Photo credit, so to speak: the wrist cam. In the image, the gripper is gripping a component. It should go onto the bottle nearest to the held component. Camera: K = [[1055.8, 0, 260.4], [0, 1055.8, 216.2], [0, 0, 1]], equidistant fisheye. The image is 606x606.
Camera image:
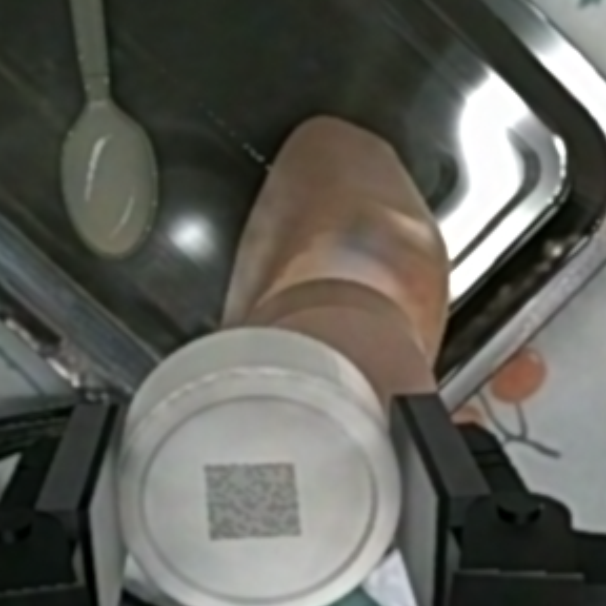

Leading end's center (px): (255, 452)
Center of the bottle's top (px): (332, 408)
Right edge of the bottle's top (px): (439, 407)
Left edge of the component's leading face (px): (122, 453)
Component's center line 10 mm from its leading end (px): (256, 480)
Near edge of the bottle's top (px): (333, 305)
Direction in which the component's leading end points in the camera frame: [-0.03, -0.21, 0.98]
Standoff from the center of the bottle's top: 18.9 mm
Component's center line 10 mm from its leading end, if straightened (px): (252, 480)
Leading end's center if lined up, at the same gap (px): (336, 454)
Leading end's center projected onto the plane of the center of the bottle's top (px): (259, 406)

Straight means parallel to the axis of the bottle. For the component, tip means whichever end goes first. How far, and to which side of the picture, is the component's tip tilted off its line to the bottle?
3.5° to the left

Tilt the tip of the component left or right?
Right
